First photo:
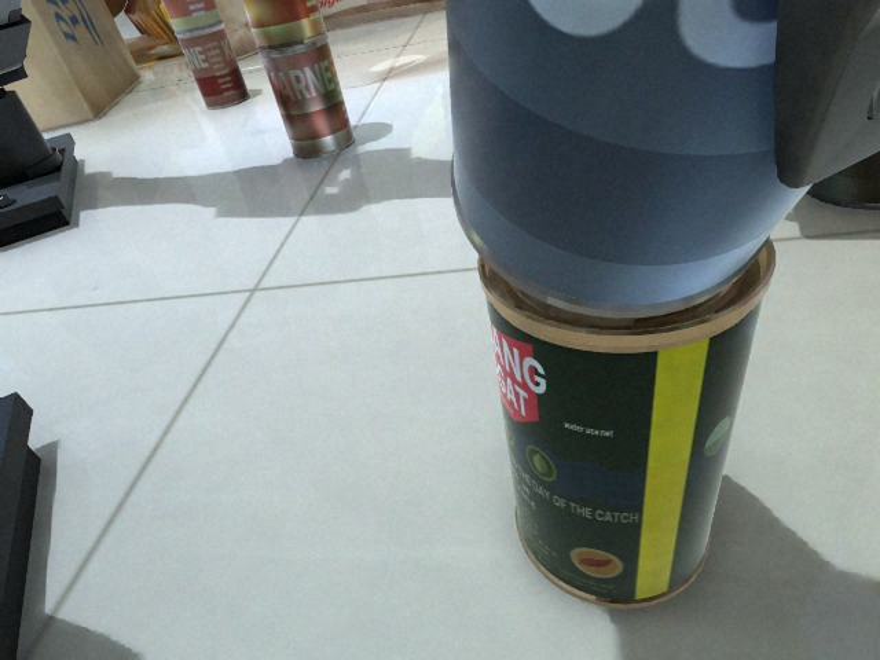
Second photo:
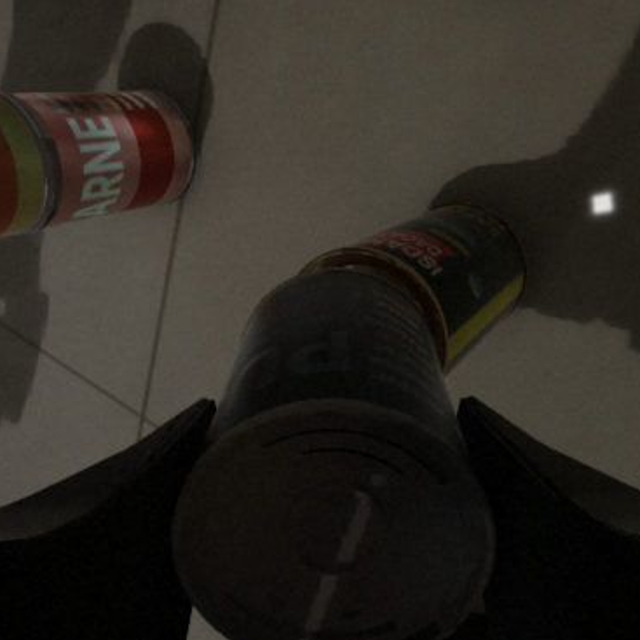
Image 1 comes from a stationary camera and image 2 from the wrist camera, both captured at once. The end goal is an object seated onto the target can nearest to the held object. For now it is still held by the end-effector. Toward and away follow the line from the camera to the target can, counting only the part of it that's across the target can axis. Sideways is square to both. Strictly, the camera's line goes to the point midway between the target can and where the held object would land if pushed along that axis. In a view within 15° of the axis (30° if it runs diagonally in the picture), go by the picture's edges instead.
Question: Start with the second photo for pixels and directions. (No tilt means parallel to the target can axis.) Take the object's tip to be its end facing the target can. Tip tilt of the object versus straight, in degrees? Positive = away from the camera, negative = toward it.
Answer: +22°
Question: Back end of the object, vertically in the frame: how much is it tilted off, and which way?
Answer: 18°, down
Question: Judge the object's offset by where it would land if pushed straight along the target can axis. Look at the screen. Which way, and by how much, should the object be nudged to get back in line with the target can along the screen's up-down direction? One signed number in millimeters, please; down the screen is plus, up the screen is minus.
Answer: -2.1 mm
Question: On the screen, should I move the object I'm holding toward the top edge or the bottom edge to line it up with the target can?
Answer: top
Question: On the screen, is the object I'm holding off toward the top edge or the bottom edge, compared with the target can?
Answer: bottom
